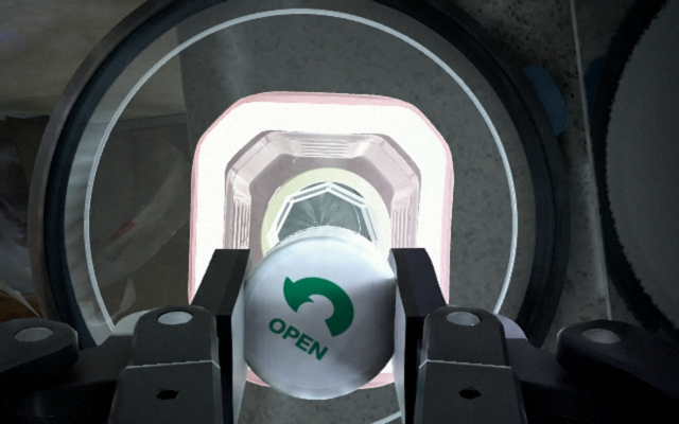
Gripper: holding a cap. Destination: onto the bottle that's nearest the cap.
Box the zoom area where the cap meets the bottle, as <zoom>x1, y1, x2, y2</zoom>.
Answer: <zoom>140, 54, 510, 424</zoom>
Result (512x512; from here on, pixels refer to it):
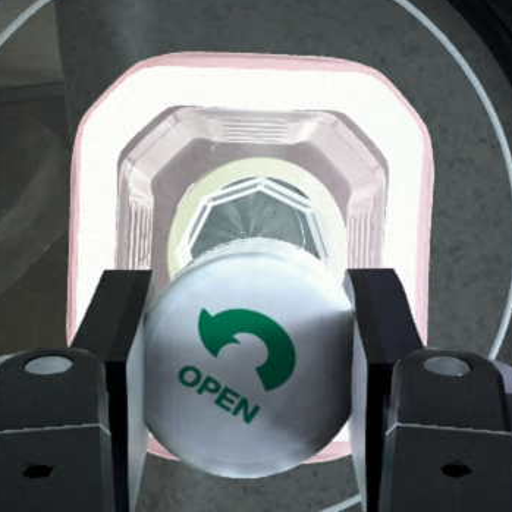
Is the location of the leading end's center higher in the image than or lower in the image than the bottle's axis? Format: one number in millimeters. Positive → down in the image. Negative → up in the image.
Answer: 12.7
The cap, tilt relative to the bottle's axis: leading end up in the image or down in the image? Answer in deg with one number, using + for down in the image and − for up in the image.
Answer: -2
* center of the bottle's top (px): (256,257)
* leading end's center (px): (253,343)
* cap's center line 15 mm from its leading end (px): (253,358)
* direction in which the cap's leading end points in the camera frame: [-0.02, -0.03, 1.00]
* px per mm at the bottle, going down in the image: 6.4
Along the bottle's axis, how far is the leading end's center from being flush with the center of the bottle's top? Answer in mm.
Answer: Unclear from nearly end-on: roughly 3 to 21 mm. A side view would settle it.
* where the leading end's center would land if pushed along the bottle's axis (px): (253,339)
